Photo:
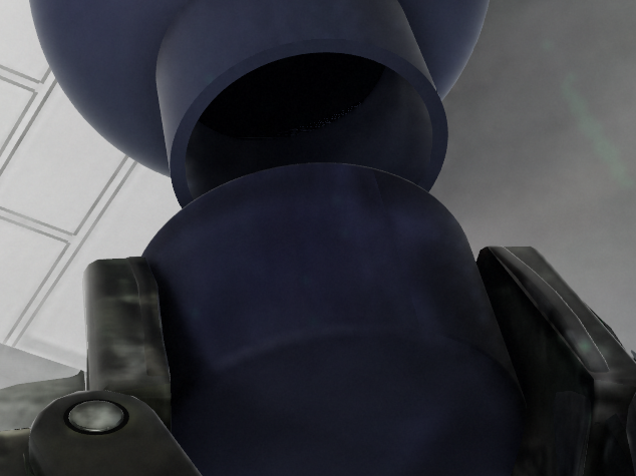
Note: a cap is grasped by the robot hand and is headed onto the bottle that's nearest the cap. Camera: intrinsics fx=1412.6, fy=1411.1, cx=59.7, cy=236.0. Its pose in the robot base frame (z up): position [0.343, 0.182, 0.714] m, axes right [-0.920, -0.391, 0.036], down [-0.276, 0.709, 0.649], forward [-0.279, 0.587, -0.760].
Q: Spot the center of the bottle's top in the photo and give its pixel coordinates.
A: (308, 156)

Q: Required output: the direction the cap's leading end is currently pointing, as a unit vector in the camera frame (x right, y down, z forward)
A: [-0.02, -0.67, 0.75]

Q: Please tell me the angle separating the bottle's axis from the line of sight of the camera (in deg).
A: 39.0 degrees

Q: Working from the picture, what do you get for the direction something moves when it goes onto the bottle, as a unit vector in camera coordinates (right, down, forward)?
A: [-0.04, -0.65, 0.76]

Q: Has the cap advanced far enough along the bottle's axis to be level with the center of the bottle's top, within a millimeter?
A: No

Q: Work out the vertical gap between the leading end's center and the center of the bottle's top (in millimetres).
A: 18.9 mm

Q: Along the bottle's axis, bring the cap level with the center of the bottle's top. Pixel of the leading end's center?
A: (275, 195)

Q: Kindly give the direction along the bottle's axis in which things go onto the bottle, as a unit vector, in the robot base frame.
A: [0.00, 0.00, -1.00]

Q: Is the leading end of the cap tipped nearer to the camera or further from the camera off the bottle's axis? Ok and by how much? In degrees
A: Nearer, 1.0 degrees

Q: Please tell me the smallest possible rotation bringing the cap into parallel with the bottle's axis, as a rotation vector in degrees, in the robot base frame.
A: [1, 0, 0]

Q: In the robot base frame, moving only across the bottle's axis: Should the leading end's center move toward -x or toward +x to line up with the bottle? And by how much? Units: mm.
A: -x, 0.9 mm

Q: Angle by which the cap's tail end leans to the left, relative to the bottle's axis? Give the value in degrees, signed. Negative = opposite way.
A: 1.1

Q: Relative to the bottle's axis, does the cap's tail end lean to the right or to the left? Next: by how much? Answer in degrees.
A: Left, 1.1 degrees

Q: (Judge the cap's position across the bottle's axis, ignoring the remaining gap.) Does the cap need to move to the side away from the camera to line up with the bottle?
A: No

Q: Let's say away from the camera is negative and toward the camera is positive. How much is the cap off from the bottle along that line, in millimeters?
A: -5.1 mm

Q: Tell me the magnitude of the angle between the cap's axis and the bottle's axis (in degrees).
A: 1.5 degrees
